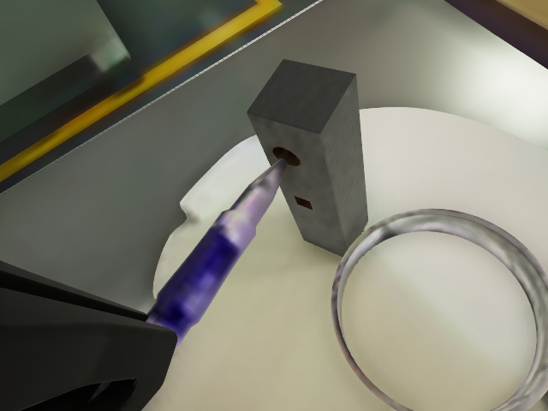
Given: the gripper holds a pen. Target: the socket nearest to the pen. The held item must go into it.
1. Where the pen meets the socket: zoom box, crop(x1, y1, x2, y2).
crop(200, 110, 330, 240)
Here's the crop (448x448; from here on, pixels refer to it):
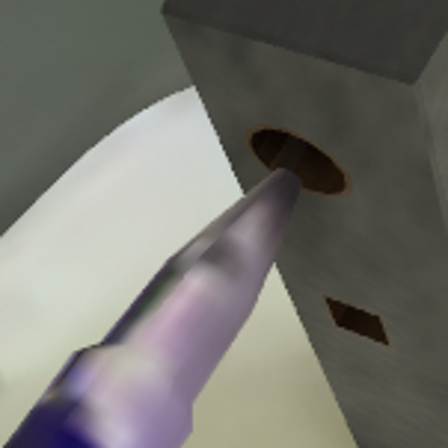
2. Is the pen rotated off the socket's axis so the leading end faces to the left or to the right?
right
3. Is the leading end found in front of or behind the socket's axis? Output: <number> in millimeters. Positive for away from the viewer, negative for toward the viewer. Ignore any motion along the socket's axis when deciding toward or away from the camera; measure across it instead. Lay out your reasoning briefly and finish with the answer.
Leading end at (288, 177), socket at (297, 163)
Gap along the axis ≈ 1.8 mm
Pushed straight in, it lands at (298, 162)
Its miss has a component of 0.9 px toward the viewer
Scale that way ≈ 4.65 px/mm
Offset = 0.9 / 4.65 = 0.2 mm
So: -0.2
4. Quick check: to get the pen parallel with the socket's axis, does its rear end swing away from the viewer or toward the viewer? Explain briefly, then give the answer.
If it were straight, the pen would be seen about 65° from end-on
It's seen about 59° from end-on
Its rear end leans 65 - 59 = 6° toward the viewer, so its leading end points away from the viewer
So: away
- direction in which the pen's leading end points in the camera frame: [0.51, -0.75, 0.42]
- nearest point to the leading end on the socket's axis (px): (288, 178)
